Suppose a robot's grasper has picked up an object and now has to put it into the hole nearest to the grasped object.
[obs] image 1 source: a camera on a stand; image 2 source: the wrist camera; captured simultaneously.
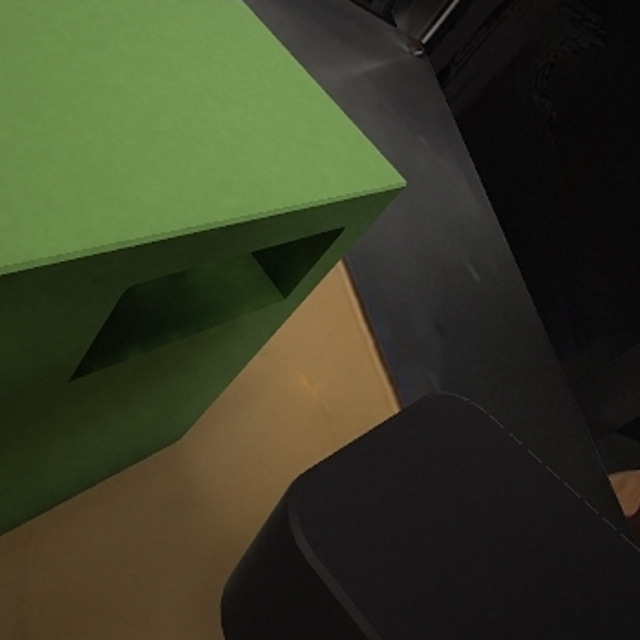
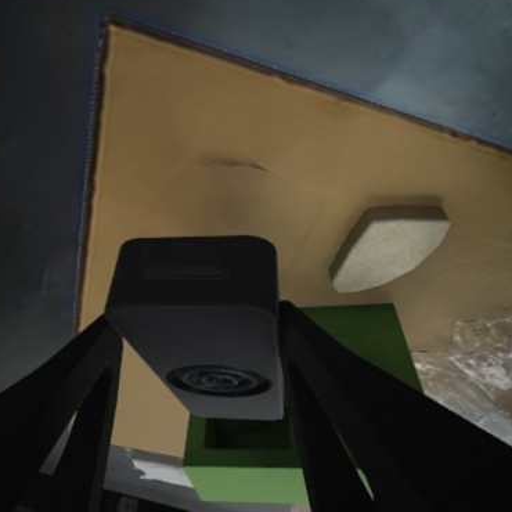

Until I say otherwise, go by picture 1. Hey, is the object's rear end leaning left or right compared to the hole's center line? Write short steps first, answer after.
Leading end at [338, 469]
20 mm back along its center line: [452, 595]
If it were straight, that would be at [434, 607]
The difference has a component of 22.2 px right
At about 8.09 px/mm, that's 22.2 / 8.09 = 2.7 mm
Its rear end leans asin(2.7 / 20) = 8° that way, so its leading end points left
Answer: Right
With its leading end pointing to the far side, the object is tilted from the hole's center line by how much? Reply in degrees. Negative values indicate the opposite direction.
11
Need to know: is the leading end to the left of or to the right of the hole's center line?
Left
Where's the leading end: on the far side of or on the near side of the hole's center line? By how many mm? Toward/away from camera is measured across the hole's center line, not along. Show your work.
Picture 1: leading end at [338, 469], hole at [224, 294]
Picture 2: leading end at [238, 397], hole at [246, 427]
Let g be the gap along the axis, d the offset away from picture 1's camera, and s the offset to the right in picture 1
s ≈ -0.9 mm
In picture 1 it looks 29.0 mm out along the axis: 0.95 g + 0.31 d = 29.0
In picture 2 it looks 13.6 mm out along the axis: 0.4 g + 0.82 d - 0.4 s = 13.6
Solving: g = 30.0 mm, d = 1.5 mm
Answer: Far side, 1.5 mm
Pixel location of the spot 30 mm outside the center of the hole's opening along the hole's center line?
[343, 465]
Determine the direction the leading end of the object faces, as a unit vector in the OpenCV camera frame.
[-0.65, -0.57, 0.51]
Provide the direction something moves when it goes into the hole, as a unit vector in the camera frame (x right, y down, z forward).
[-0.57, -0.74, 0.36]
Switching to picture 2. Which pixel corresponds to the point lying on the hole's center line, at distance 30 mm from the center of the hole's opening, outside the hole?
[239, 400]
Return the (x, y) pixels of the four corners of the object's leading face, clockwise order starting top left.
[203, 375], [275, 377], [276, 421], [199, 417]
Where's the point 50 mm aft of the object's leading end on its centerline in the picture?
[225, 366]
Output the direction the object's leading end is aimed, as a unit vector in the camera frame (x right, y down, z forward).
[0.13, 0.61, 0.78]
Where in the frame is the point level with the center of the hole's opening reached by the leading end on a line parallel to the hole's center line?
[246, 424]
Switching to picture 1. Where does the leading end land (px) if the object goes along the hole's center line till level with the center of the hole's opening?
[221, 300]
